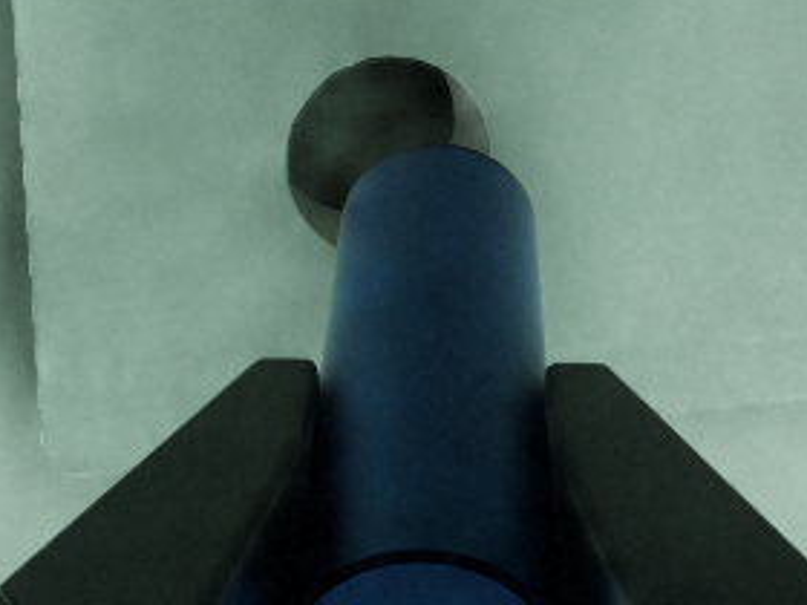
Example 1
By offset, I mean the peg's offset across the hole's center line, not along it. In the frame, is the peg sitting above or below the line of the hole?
Below

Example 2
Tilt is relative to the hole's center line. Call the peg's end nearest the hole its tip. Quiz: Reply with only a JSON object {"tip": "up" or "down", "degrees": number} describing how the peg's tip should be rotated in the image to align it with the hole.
{"tip": "down", "degrees": 12.8}

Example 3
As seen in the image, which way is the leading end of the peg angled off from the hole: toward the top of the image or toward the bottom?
top

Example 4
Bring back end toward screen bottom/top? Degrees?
Toward screen top, 12.8°

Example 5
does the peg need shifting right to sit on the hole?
no

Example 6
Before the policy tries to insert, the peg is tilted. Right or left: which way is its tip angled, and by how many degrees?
Right, 12.3 degrees

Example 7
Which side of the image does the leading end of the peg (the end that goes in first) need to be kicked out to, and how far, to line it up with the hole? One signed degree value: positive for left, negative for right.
12.3°
